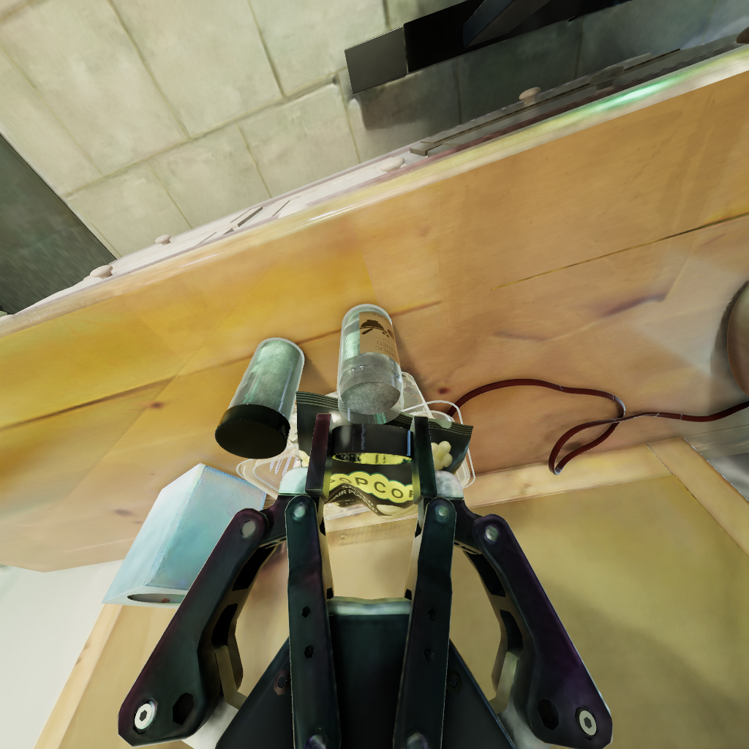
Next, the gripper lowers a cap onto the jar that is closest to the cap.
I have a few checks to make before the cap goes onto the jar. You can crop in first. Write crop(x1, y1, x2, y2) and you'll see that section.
crop(300, 360, 440, 500)
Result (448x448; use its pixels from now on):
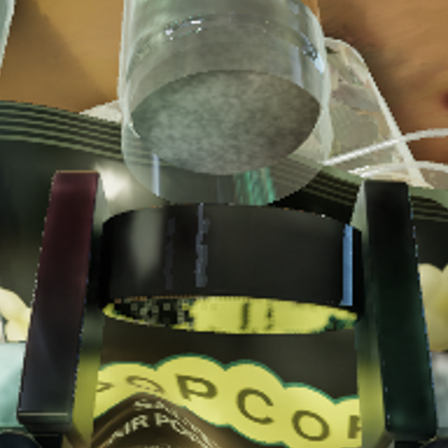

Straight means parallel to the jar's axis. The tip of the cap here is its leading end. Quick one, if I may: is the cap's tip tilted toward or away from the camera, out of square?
Toward

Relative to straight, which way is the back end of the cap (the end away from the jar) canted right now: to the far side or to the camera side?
Far side
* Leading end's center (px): (233, 236)
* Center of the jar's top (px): (225, 113)
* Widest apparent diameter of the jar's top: 190 px
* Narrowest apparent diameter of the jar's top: 132 px
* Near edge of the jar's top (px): (221, 41)
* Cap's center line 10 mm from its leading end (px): (230, 298)
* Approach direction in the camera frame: [-0.05, -0.67, 0.74]
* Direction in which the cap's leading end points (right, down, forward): [0.05, -0.90, 0.42]
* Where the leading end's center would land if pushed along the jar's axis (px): (226, 114)
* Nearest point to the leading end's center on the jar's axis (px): (232, 235)
